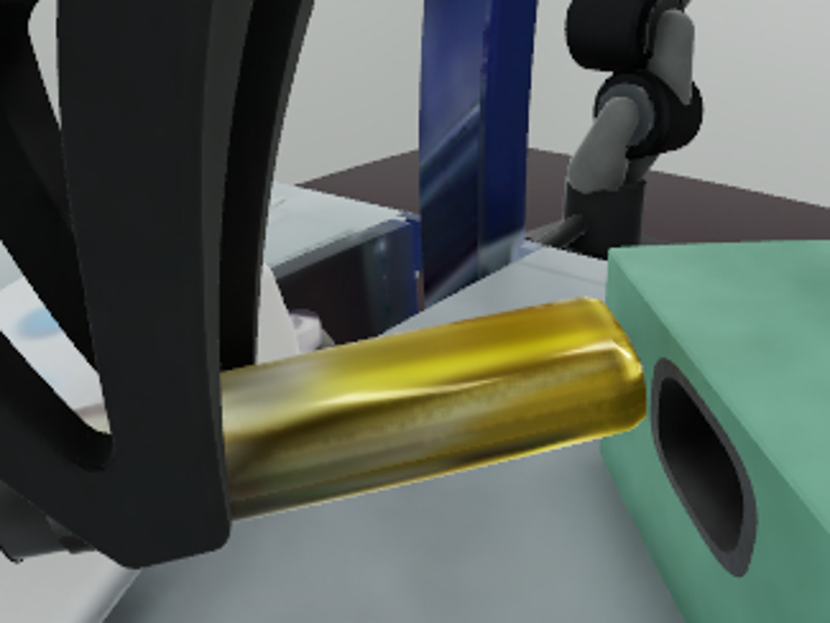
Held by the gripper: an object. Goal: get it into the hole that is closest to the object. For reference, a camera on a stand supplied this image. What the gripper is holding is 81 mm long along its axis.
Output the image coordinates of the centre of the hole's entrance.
(695, 461)
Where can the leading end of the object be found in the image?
(623, 355)
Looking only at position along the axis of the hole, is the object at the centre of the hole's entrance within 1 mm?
No
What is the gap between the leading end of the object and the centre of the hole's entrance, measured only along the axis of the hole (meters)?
0.007 m
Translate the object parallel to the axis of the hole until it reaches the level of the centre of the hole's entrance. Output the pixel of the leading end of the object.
(676, 349)
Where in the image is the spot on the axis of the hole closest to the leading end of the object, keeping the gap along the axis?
(641, 470)
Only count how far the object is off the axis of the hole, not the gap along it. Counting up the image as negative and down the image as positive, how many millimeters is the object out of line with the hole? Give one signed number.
-14 mm
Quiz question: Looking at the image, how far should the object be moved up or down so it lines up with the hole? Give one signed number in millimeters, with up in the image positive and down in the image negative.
-14 mm
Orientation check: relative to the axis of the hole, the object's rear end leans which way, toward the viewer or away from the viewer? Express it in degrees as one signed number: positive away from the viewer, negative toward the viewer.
3
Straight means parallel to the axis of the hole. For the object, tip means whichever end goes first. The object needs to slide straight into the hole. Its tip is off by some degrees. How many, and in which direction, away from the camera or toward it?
3 degrees, toward the camera.
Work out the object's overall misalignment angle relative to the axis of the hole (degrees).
6°
